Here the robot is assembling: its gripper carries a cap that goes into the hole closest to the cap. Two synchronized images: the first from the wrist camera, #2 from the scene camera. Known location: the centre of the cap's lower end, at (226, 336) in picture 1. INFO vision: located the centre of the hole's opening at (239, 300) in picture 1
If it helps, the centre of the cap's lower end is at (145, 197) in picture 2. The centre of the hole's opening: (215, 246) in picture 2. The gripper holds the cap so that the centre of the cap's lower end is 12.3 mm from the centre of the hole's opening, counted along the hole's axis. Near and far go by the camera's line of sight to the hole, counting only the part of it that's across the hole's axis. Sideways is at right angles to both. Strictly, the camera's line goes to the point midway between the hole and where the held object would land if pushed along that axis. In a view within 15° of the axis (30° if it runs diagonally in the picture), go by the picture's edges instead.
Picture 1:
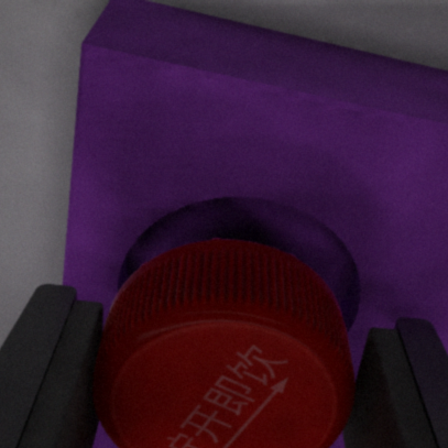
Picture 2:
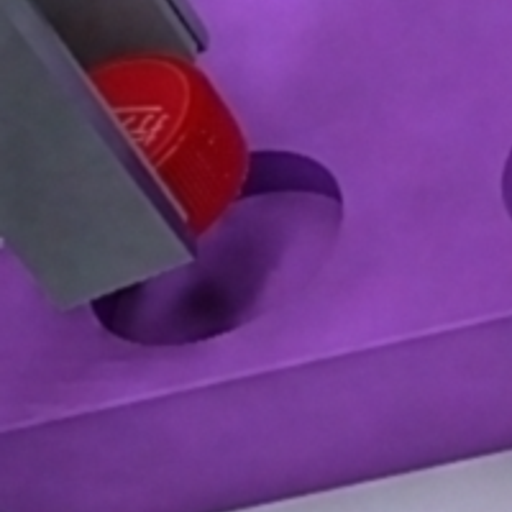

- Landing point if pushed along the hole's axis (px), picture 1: (229, 276)
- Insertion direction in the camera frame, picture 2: [0.32, 0.73, 0.60]
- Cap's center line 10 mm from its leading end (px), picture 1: (224, 394)
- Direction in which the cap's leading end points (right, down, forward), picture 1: [-0.02, -0.52, 0.85]
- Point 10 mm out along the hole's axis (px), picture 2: (184, 191)
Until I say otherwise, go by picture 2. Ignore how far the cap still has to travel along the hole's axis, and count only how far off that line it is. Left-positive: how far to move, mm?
-4.7 mm
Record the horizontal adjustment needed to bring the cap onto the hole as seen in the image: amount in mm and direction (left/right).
4.7 mm right
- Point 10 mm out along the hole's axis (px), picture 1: (238, 348)
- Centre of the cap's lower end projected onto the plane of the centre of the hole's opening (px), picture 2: (184, 265)
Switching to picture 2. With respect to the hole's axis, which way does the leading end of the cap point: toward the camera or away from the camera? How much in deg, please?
Toward, 2 deg
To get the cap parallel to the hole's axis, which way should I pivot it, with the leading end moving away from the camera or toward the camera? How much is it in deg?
Away, 2 deg
